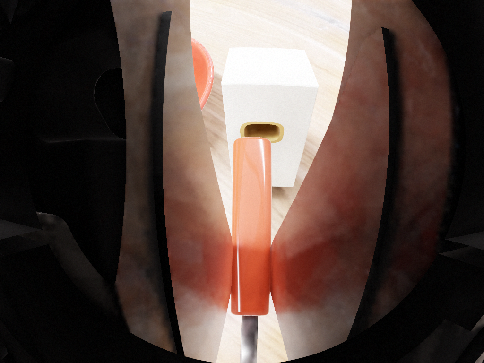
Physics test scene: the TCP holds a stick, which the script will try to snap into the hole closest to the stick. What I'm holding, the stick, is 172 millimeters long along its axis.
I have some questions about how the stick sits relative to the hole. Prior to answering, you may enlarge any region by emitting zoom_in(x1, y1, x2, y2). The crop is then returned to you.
zoom_in(100, 60, 340, 300)
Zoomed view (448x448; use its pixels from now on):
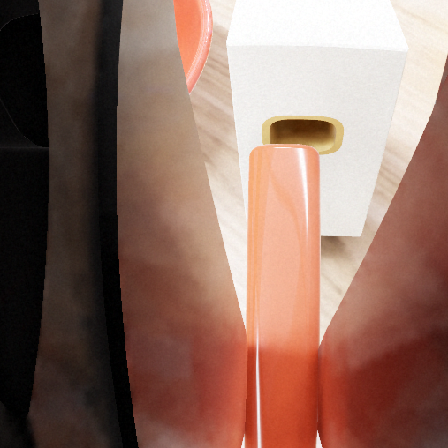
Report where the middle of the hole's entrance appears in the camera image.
(302, 136)
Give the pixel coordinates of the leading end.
(284, 152)
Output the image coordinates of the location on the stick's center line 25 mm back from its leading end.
(284, 227)
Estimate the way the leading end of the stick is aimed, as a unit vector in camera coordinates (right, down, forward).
[0.03, -0.87, 0.49]
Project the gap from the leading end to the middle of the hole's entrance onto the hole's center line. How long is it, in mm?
10.9 mm
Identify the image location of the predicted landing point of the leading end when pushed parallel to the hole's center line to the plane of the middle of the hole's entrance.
(285, 127)
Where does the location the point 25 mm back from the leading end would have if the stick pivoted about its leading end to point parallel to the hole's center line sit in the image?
(282, 223)
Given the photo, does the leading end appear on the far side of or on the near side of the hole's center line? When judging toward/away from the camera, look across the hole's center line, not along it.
Near side
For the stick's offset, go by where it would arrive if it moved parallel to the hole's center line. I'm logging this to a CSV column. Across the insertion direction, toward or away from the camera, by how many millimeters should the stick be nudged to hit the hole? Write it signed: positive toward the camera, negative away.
-3.8
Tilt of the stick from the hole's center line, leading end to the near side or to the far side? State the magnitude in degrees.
4° to the near side
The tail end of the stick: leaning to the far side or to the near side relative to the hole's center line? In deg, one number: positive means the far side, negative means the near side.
4
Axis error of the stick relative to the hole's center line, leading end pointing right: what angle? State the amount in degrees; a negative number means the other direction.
-1
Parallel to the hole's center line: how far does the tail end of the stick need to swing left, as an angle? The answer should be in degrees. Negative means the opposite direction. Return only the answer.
1
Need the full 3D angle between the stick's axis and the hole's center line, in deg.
4
